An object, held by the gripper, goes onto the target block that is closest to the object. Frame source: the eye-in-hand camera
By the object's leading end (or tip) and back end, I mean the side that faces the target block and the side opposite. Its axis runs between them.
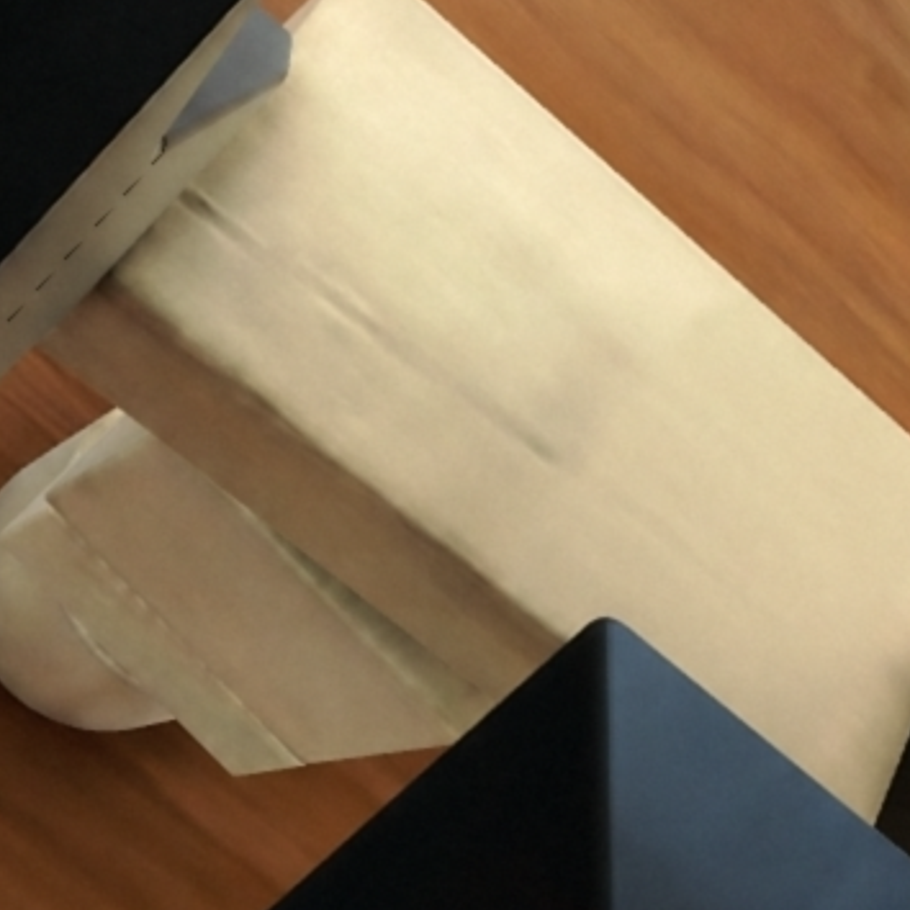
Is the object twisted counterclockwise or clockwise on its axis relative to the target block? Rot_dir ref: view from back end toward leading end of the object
Counterclockwise
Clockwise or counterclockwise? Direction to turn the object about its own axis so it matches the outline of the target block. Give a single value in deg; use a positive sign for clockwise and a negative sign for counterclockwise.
8
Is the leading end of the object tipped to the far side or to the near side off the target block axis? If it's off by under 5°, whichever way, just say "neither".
neither
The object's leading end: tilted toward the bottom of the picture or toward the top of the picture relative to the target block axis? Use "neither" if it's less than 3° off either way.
neither
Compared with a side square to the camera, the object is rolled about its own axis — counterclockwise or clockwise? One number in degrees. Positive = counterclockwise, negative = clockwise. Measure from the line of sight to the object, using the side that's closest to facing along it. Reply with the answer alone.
33
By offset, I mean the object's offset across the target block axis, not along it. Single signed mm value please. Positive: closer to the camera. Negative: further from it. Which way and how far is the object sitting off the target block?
-1.8
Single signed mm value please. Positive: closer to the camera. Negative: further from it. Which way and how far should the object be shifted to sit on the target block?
1.8
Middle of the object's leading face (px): (500, 457)
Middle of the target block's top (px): (451, 439)
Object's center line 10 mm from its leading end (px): (576, 425)
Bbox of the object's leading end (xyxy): [28, 31, 872, 883]
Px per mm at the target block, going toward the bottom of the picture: 14.3
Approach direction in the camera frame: [-0.53, 0.27, 0.81]
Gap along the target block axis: 2.3 mm
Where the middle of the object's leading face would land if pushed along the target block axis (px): (484, 463)
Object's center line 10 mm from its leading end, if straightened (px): (575, 428)
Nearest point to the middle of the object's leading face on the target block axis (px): (466, 433)
